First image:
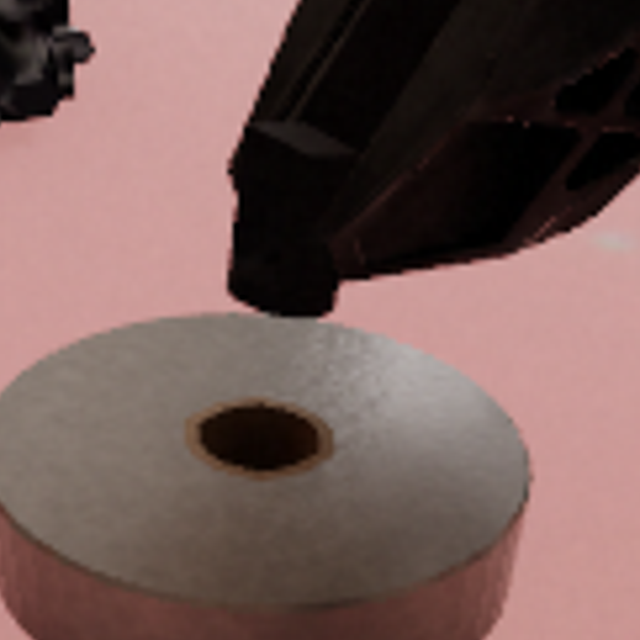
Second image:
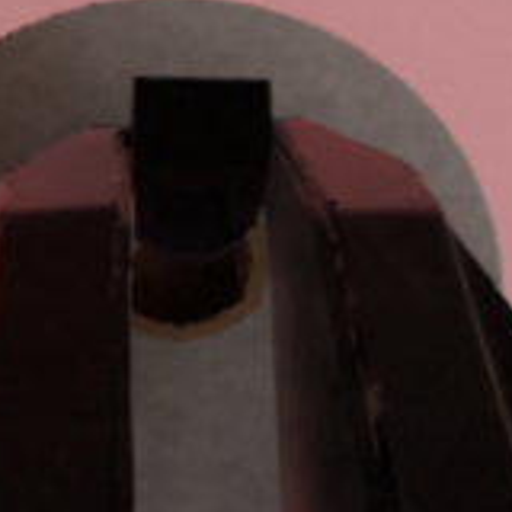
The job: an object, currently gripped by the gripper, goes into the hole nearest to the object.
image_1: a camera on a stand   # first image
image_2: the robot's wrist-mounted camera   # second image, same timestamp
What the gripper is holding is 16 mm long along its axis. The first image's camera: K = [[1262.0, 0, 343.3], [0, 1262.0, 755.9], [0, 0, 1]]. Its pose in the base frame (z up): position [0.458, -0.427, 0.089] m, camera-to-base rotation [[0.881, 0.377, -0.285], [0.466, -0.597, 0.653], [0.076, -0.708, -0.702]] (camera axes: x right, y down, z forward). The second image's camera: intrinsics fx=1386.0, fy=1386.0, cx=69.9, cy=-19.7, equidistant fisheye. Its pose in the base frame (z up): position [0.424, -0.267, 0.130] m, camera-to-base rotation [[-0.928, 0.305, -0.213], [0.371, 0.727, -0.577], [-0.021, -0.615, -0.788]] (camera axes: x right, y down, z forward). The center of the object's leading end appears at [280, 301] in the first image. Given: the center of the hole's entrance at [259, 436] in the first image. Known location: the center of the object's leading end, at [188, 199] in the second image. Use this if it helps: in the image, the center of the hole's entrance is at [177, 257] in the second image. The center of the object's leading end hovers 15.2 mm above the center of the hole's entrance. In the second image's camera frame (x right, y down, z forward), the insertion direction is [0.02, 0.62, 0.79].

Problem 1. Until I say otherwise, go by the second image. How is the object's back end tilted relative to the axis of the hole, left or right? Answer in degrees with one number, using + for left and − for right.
-1.4

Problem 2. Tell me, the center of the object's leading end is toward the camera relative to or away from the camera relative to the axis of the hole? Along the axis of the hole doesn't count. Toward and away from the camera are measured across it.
Toward

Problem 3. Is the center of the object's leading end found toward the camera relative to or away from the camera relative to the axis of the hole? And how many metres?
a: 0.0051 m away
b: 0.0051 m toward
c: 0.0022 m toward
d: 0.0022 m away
c

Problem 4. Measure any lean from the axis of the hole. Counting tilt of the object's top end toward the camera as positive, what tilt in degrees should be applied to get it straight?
-8.4°

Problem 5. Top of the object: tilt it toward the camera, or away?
Away
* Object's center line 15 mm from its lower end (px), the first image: [303, 149]
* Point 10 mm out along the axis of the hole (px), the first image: [262, 353]
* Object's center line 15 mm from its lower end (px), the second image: [201, 127]
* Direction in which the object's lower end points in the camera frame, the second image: [0.02, 0.49, 0.87]
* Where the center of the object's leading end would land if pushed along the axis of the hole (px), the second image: [180, 279]
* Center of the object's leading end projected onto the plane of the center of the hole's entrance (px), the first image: [274, 430]

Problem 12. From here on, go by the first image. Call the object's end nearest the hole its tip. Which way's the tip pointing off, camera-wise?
Toward the camera.

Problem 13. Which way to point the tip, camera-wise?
Away from the camera.

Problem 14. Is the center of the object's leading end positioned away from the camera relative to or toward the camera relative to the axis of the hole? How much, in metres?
Away, 0.0015 m

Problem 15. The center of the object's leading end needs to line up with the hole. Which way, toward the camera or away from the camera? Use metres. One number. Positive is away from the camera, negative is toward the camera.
-0.0015
